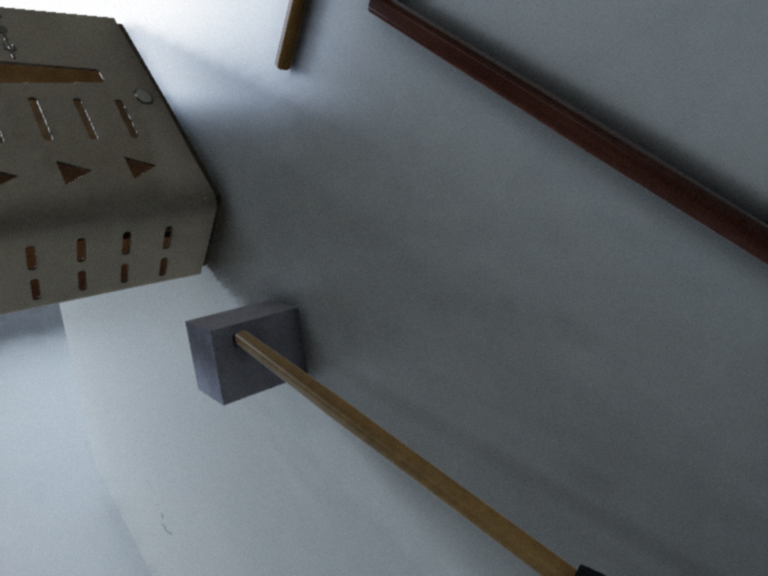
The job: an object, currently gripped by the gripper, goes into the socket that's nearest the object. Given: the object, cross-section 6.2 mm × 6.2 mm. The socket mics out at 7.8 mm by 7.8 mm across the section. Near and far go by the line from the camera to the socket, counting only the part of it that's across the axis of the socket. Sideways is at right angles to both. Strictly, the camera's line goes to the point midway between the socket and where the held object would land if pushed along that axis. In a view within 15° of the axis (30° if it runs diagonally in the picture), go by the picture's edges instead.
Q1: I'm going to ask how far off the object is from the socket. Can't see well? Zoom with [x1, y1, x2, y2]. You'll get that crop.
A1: [180, 280, 280, 380]
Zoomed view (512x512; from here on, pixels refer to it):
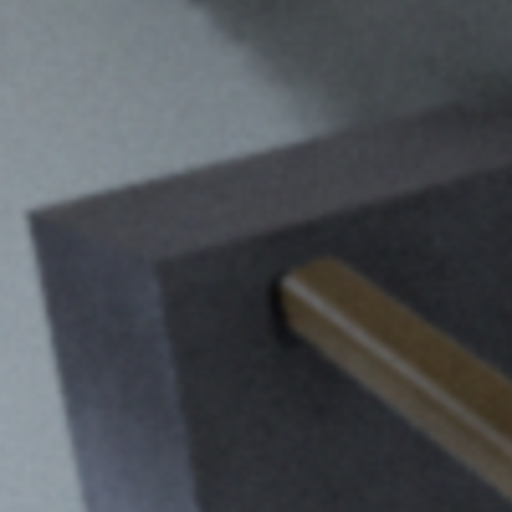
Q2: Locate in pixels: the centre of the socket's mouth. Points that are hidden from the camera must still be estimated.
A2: (309, 305)
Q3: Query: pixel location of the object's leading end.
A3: (313, 292)
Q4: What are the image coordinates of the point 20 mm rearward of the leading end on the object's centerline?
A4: (394, 352)
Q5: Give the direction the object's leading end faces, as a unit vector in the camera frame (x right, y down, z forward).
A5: [-0.56, -0.18, 0.81]
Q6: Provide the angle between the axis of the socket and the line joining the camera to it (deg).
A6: 26°
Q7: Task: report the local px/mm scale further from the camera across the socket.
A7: 9.5
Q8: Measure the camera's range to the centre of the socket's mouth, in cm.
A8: 27.4 cm
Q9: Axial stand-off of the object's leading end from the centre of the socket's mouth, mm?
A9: 12.5 mm
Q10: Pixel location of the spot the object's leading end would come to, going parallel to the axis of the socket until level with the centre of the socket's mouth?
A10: (257, 271)
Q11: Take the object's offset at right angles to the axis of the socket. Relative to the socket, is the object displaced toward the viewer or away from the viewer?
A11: Toward the viewer
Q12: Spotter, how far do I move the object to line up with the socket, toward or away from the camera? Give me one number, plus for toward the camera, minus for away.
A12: -6.3 mm
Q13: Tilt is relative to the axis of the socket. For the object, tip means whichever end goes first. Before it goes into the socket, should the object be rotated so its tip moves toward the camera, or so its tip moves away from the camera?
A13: It should be rotated so its tip moves toward the camera.
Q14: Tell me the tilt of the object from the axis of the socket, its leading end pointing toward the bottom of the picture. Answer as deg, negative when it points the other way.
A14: -7
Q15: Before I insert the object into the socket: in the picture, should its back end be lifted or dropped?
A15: Lifted
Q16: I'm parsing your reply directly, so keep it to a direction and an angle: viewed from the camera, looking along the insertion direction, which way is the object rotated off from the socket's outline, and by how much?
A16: counterclockwise 8°
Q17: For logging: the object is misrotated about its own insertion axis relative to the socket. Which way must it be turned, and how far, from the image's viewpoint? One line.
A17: clockwise 8 degrees
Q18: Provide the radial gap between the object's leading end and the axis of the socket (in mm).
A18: 6.4 mm
